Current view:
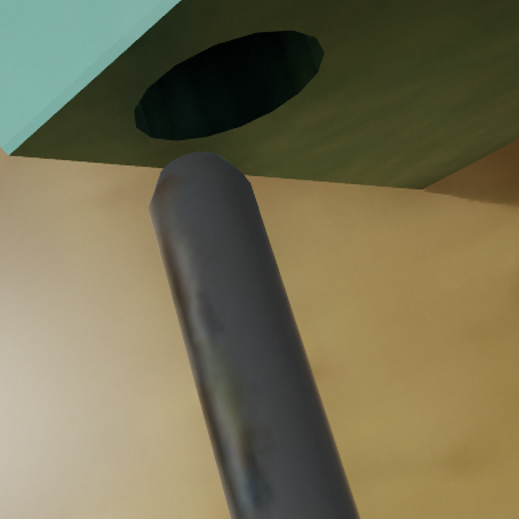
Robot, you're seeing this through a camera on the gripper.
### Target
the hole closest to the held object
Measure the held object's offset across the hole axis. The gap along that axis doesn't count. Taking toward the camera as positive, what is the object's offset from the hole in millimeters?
-4 mm
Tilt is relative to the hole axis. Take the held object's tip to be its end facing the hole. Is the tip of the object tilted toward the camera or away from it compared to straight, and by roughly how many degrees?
Away from the camera, 16.4°
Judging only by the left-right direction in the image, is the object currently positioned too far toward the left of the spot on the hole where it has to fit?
Yes
